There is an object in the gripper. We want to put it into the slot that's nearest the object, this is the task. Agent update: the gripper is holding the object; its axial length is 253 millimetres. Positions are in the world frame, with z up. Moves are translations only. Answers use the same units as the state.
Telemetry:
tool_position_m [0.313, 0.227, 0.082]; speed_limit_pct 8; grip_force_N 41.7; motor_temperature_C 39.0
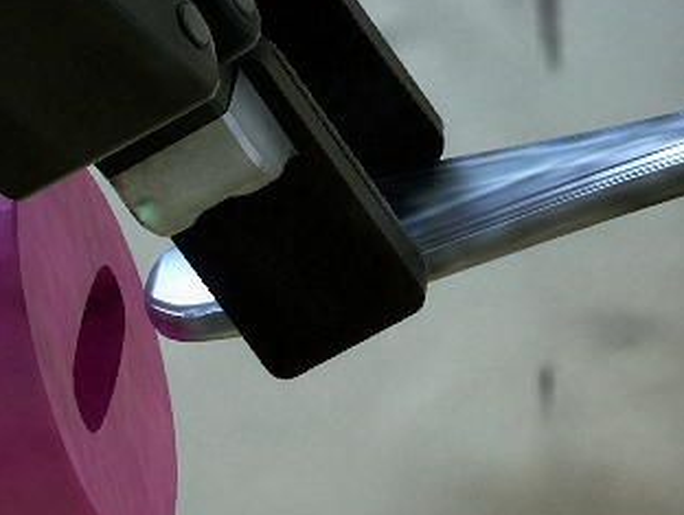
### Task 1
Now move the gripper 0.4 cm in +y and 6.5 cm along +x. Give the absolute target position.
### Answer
[0.378, 0.231, 0.082]
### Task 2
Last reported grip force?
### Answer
41.7 N
